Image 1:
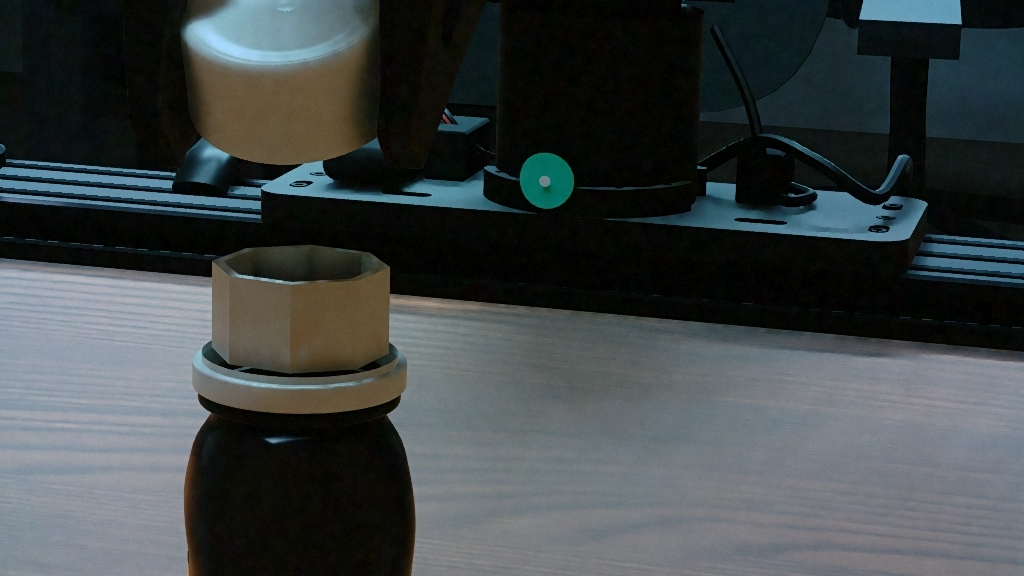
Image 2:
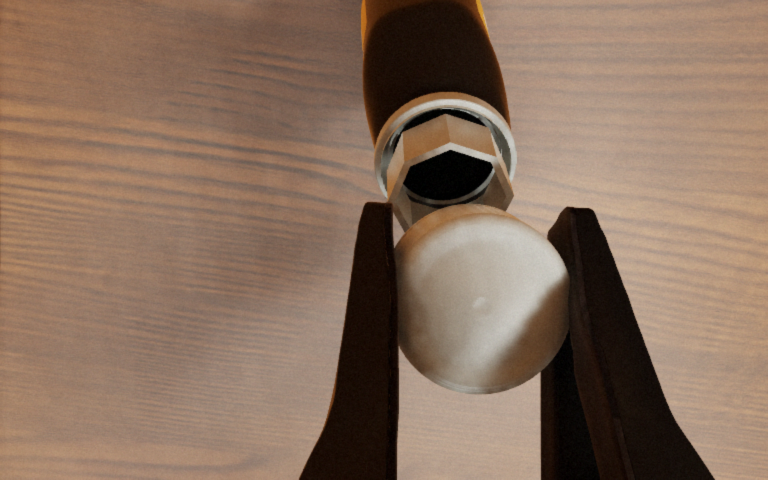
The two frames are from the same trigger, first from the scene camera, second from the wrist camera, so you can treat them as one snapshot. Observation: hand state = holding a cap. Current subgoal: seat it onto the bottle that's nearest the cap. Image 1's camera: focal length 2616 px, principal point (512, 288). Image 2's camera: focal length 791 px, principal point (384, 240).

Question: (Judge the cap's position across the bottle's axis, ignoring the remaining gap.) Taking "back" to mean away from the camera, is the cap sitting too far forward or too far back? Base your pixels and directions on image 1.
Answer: too far back

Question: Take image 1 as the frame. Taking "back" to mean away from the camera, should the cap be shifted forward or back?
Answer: forward

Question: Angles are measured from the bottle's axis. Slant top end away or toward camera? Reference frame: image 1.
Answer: away

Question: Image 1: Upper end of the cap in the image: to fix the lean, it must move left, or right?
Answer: right

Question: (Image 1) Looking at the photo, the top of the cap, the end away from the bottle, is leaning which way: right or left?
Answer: left

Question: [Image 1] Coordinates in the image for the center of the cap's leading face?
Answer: (297, 98)

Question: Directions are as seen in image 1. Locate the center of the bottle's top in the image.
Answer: (301, 263)

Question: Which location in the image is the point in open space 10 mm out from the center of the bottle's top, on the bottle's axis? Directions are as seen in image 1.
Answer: (301, 192)

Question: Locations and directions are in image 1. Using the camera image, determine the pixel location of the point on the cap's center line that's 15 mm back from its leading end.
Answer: (286, 8)

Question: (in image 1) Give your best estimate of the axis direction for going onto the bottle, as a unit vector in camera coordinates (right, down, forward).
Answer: [-0.03, 0.97, 0.23]

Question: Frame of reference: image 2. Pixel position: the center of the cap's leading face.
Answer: (468, 288)

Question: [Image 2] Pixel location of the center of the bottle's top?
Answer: (450, 198)

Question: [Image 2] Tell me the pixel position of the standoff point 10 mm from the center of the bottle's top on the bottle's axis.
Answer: (455, 227)

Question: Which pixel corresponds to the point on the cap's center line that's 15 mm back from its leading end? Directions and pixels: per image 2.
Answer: (481, 305)

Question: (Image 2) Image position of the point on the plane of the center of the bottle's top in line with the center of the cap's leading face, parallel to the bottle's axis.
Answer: (457, 219)

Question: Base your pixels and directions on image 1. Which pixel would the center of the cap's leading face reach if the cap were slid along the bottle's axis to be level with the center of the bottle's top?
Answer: (295, 255)

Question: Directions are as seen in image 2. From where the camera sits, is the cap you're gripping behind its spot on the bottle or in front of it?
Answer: Behind

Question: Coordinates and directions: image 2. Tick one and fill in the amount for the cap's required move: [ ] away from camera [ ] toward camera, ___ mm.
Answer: Toward camera, 5.0 mm

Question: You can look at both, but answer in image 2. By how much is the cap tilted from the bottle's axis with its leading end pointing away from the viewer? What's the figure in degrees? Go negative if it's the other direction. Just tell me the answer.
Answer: 27

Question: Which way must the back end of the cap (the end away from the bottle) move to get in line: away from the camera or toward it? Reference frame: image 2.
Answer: Away from the camera
